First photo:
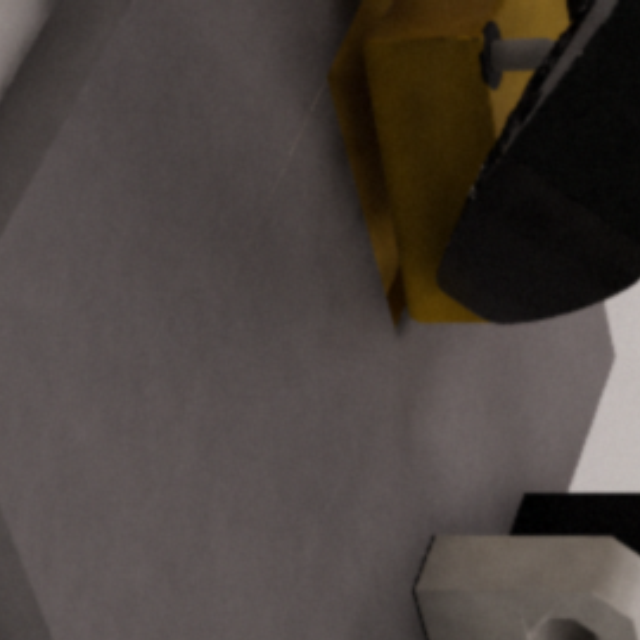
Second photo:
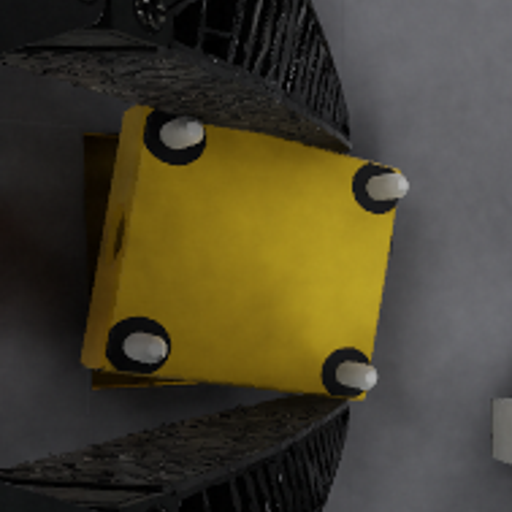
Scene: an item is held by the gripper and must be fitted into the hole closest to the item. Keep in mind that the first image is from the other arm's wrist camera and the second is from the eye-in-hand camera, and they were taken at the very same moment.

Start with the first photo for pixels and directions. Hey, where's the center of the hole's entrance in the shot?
(404, 123)
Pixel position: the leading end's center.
(426, 124)
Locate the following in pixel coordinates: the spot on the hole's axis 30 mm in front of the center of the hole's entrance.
(584, 117)
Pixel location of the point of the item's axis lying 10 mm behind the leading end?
(486, 123)
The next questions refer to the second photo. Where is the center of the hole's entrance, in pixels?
(225, 263)
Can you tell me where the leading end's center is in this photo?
(233, 262)
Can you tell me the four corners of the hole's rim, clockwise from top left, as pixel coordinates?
(79, 127), (343, 150), (347, 377), (89, 393)
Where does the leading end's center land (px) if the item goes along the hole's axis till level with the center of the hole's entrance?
(228, 262)
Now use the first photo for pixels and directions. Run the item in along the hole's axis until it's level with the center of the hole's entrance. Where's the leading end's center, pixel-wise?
(405, 125)
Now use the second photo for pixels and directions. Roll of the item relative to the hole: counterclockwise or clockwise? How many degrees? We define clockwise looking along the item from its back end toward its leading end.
11° clockwise
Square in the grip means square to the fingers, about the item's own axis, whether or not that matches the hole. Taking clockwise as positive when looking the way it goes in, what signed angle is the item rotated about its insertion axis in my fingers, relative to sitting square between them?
9°
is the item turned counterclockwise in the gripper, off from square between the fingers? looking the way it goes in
no
